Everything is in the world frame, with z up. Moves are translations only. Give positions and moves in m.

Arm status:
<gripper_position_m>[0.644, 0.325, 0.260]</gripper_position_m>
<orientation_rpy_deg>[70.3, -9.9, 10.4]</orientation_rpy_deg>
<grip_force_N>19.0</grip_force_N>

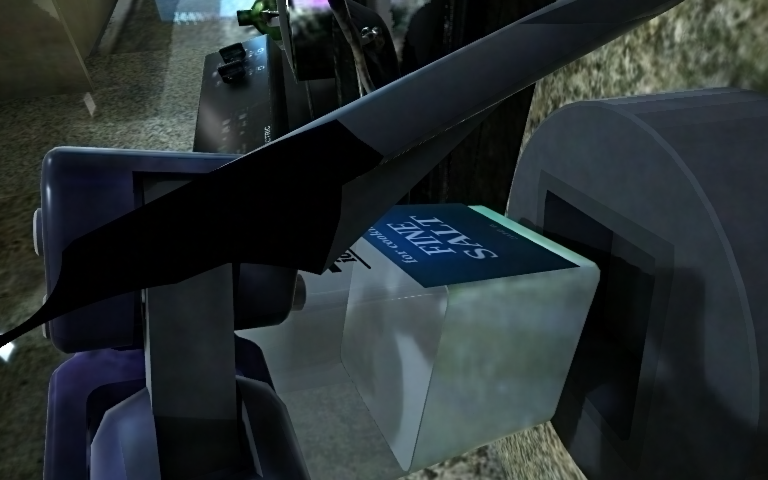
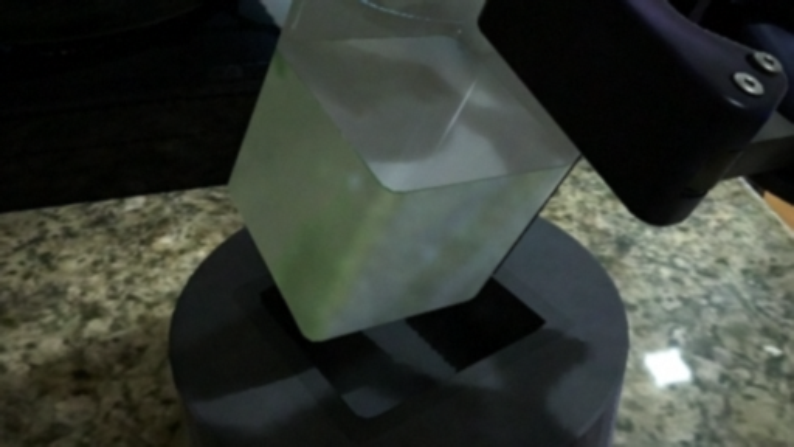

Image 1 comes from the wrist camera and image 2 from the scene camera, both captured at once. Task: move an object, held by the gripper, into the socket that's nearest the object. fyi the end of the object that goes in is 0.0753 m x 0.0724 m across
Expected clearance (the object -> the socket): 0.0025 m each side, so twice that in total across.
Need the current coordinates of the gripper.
[0.644, 0.325, 0.260]
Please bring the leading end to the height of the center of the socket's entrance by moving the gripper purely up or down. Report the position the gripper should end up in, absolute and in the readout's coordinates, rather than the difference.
[0.644, 0.325, 0.238]
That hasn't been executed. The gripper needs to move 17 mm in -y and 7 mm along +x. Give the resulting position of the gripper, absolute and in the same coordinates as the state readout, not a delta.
[0.651, 0.308, 0.260]
